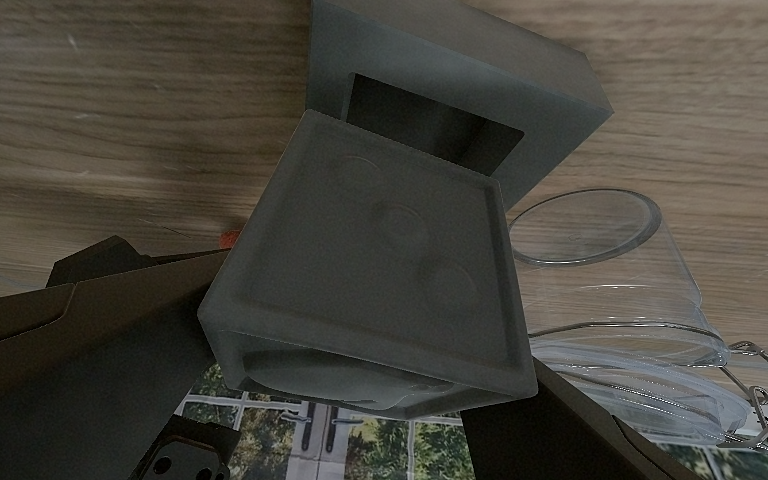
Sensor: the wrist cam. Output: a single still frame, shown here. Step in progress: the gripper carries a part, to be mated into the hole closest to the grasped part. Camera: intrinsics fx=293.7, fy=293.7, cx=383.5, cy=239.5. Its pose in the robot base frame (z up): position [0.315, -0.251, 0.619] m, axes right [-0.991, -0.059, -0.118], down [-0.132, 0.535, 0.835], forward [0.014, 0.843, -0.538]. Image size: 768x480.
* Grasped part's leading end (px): (377, 210)
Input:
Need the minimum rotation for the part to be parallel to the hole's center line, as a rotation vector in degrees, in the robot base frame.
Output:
[-5, 0, 0]
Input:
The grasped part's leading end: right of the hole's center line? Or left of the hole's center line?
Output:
Left
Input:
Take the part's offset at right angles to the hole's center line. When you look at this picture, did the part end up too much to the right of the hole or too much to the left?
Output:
left
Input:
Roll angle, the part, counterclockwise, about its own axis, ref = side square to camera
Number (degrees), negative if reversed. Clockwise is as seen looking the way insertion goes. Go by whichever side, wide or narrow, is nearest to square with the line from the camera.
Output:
-12
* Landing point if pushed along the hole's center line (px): (384, 166)
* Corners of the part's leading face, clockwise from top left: (306, 104), (500, 179), (418, 271), (288, 233)
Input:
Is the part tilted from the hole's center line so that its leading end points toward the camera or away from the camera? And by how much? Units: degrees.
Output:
Away, 5 degrees
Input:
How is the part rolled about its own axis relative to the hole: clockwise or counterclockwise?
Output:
Clockwise
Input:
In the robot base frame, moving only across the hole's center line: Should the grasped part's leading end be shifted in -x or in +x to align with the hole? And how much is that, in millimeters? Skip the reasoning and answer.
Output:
-x, 9 mm
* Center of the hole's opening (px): (409, 170)
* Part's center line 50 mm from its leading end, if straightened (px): (350, 373)
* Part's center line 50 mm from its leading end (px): (350, 369)
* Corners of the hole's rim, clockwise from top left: (348, 70), (527, 132), (445, 228), (326, 196)
